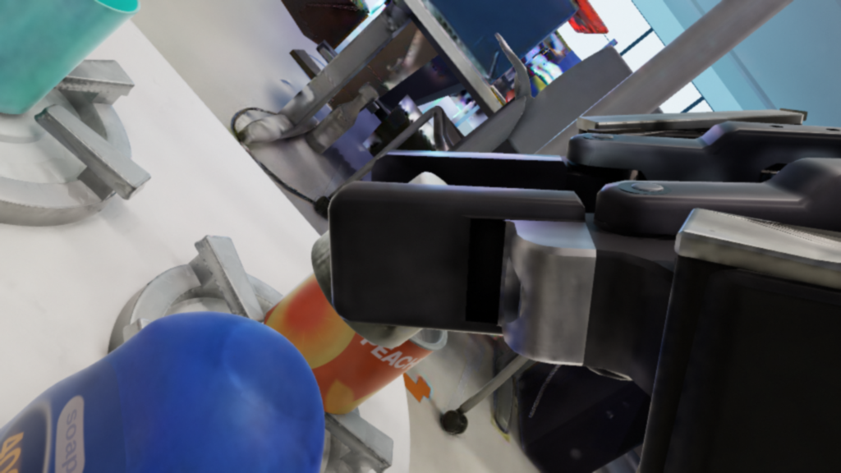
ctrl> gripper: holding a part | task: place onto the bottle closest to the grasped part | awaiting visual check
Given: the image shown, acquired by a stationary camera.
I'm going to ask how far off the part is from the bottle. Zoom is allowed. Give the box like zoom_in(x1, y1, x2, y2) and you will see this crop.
zoom_in(200, 213, 460, 473)
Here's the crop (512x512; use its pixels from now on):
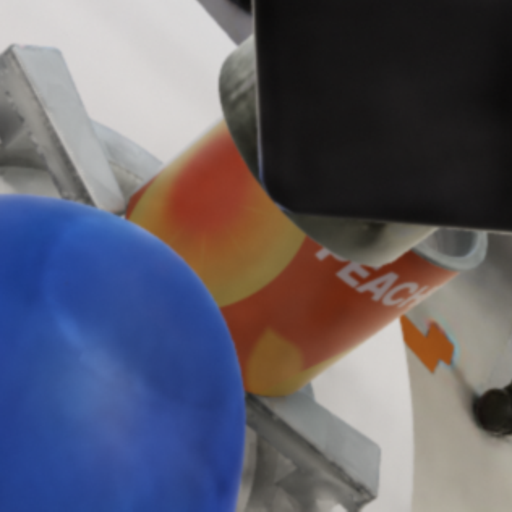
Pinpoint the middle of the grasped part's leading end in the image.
[314, 155]
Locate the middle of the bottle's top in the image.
[183, 330]
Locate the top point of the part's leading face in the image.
[234, 51]
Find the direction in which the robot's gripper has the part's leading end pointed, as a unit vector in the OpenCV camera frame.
[-0.75, 0.59, 0.30]
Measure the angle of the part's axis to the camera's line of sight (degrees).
65
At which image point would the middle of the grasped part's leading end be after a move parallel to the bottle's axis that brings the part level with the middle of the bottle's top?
[150, 282]
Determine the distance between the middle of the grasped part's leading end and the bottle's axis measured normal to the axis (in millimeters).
6.0
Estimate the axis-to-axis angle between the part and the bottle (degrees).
1
